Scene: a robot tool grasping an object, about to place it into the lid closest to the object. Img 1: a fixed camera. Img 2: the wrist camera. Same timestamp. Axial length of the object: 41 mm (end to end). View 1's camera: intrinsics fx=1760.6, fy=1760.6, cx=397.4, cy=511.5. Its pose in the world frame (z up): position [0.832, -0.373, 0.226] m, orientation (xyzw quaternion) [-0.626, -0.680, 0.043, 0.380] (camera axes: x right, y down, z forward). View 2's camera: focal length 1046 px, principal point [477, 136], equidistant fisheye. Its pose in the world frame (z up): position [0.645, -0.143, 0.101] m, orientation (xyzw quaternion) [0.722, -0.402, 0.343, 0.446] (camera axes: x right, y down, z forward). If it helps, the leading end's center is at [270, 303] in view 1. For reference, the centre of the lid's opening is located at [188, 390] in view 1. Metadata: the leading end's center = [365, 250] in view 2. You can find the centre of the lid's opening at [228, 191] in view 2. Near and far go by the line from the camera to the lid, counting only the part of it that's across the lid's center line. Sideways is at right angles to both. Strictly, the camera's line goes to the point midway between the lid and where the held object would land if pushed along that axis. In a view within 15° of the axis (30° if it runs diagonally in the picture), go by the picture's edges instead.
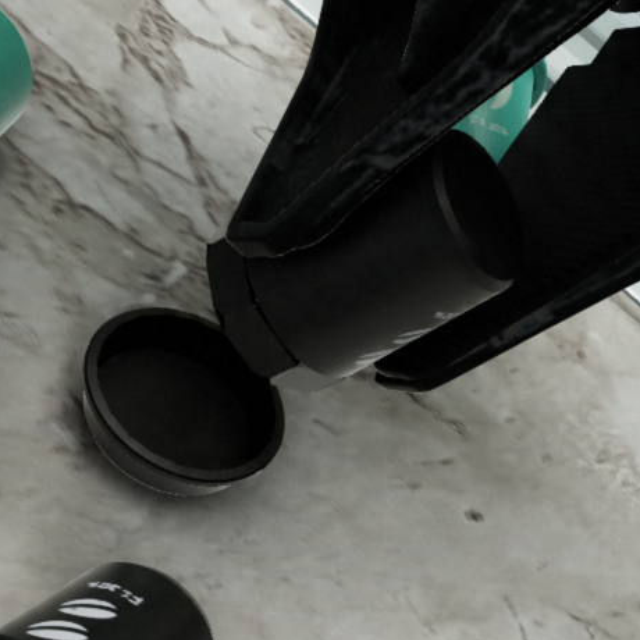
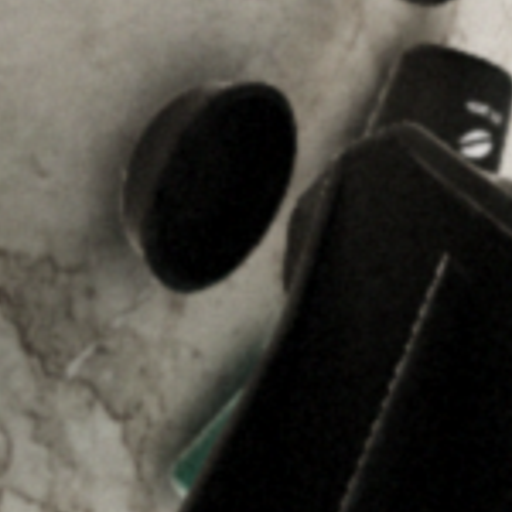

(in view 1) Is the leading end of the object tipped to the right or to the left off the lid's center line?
Left
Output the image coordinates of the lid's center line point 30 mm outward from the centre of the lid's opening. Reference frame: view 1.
[260, 279]
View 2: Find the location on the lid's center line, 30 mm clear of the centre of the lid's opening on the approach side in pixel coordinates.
[382, 272]
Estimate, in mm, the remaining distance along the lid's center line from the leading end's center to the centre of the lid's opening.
27.3 mm
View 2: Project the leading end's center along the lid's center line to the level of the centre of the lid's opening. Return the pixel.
[225, 177]
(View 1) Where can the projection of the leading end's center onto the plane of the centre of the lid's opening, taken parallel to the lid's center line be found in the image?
[203, 403]
